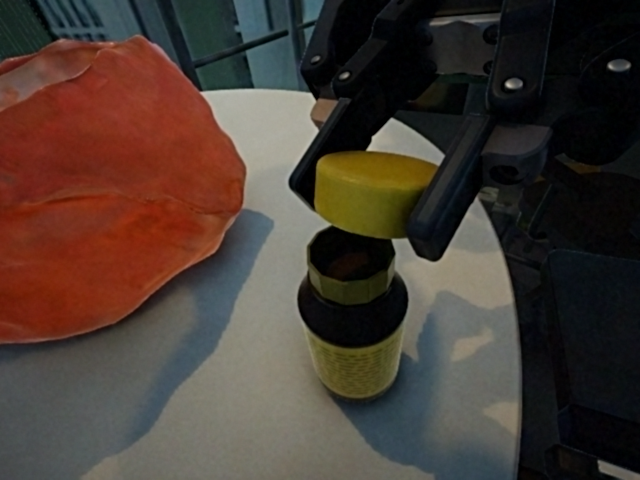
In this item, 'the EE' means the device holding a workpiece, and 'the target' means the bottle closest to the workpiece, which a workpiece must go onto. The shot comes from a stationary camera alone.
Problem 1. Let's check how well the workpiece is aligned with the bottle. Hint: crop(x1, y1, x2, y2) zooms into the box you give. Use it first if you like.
crop(260, 100, 490, 330)
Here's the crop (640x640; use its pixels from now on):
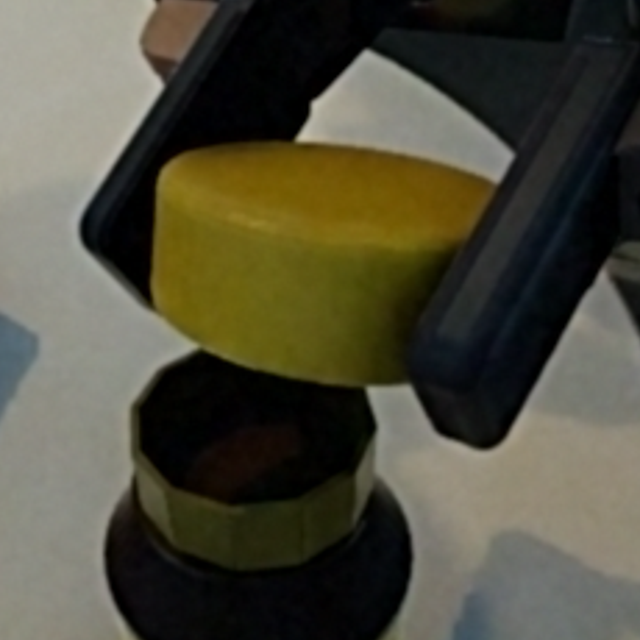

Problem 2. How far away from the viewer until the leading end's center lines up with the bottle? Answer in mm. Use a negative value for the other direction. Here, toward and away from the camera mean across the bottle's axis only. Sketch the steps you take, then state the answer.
Leading end at [320, 311], bottle at [249, 415]
Gap along the axis ≈ 21.6 mm
Pushed straight on, it lands at [317, 432]
Its miss has a component of 17.7 px toward the viewer
Scale that way ≈ 5.03 px/mm
Offset = 17.7 / 5.03 = 3.5 mm
So: 3.5

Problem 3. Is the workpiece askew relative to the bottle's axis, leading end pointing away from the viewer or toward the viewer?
toward
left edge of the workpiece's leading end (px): [152, 295]
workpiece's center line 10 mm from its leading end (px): [332, 233]
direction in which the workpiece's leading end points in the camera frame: [-0.06, 0.88, 0.48]
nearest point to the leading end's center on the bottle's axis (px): [242, 296]
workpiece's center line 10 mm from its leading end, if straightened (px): [322, 243]
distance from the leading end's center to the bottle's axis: 10.3 mm
